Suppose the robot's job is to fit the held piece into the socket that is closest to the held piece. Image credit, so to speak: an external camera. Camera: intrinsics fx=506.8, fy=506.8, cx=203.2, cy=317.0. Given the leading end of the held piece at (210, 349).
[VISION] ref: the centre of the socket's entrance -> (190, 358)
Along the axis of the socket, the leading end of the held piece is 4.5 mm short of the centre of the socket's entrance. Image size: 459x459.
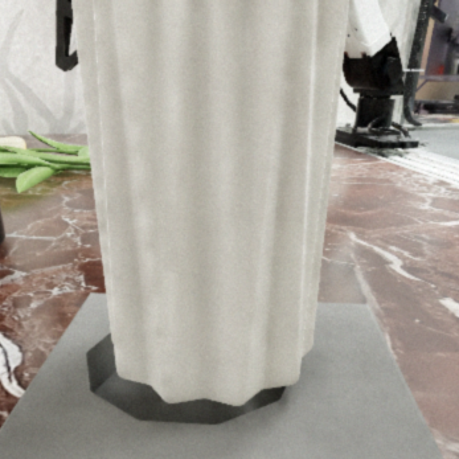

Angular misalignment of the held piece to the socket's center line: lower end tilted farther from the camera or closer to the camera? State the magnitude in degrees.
1 degree farther
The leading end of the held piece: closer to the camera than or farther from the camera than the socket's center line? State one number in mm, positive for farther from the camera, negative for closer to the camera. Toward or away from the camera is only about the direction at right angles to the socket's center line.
-0.4
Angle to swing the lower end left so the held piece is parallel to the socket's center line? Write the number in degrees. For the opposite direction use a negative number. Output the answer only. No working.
1
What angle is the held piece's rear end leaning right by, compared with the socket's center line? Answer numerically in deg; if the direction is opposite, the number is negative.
-1
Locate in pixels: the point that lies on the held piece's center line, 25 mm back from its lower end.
(210, 295)
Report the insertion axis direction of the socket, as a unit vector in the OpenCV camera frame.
[-0.01, 0.89, 0.46]
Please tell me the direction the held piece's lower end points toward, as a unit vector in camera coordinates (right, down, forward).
[0.01, 0.88, 0.47]
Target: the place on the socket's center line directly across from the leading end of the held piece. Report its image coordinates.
(189, 348)
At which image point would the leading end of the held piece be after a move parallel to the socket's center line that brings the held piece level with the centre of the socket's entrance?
(210, 358)
